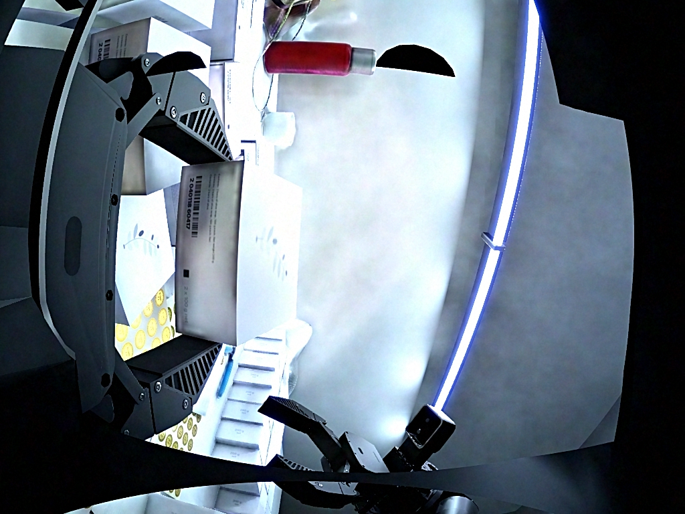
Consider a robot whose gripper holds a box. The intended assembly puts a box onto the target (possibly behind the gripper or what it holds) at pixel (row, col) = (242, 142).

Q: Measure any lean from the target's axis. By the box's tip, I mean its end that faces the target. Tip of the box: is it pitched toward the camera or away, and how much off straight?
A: Away, 15°

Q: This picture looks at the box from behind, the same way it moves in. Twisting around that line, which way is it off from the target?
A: Clockwise.

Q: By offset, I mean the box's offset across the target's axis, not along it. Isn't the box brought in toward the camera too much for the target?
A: Yes
